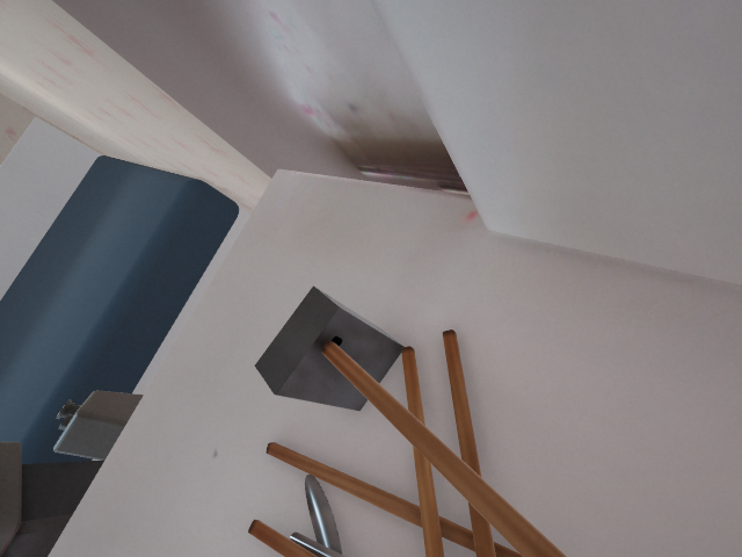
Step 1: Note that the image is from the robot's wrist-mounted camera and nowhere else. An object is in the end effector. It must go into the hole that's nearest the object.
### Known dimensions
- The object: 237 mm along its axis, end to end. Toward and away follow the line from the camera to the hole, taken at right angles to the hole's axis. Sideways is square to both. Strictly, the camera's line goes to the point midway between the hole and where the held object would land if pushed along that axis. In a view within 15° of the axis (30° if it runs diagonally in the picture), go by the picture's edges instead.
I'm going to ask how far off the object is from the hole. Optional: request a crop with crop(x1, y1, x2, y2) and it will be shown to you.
crop(290, 260, 410, 380)
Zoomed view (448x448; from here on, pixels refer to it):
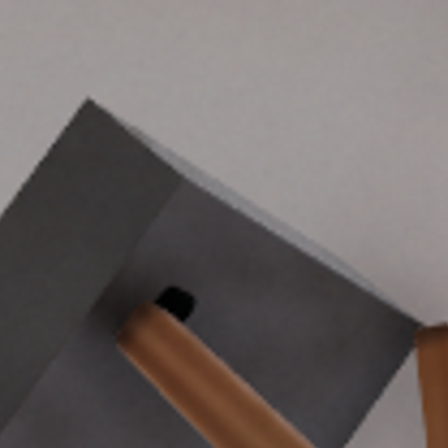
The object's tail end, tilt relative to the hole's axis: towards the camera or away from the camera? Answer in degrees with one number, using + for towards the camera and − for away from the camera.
4
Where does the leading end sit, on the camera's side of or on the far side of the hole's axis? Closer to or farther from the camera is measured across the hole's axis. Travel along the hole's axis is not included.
camera's side
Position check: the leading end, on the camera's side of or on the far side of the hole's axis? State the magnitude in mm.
4 mm to the camera's side
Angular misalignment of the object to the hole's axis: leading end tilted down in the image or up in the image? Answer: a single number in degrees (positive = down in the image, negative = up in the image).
1
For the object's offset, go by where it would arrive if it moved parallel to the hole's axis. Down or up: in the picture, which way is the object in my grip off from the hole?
down
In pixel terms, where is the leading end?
x=141, y=327
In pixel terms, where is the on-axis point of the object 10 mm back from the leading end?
x=182, y=366
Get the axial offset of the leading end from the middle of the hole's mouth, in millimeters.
1
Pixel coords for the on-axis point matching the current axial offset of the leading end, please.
x=172, y=319
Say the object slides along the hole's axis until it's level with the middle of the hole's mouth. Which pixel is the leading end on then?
x=136, y=322
